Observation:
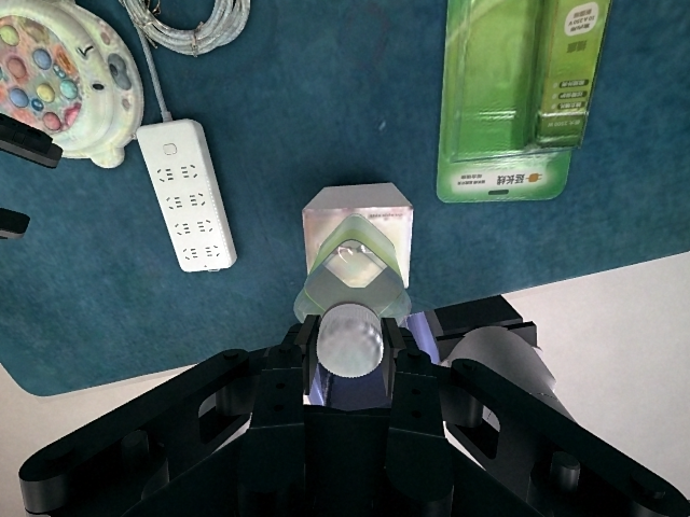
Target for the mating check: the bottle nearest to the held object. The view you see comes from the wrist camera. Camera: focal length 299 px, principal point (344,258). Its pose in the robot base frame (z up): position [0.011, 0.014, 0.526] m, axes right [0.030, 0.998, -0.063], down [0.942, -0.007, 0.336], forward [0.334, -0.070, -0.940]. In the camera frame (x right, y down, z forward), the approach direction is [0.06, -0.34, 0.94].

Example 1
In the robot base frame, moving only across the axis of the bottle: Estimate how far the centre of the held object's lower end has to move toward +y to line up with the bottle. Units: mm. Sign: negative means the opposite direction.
-0.5
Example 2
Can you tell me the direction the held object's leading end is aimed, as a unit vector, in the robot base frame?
[-0.03, -0.02, -1.00]
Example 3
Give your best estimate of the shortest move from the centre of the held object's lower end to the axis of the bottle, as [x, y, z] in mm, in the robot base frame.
[0.4, -0.5, 0.0]
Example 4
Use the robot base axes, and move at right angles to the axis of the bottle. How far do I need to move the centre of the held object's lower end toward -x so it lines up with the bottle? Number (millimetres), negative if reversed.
-0.4
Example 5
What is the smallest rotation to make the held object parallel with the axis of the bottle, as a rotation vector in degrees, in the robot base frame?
[1, -2, 0]
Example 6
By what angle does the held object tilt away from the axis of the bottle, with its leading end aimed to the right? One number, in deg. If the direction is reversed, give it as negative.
-1
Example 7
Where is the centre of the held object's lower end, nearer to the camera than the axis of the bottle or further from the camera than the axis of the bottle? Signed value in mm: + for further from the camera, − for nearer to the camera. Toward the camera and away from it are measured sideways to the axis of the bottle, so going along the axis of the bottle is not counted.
-0.5
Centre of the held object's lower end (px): (350,330)
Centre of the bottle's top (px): (349,328)
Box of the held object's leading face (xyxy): [320, 303, 381, 355]
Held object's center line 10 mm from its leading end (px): (350,342)
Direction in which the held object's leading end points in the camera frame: [0.04, -0.36, 0.93]
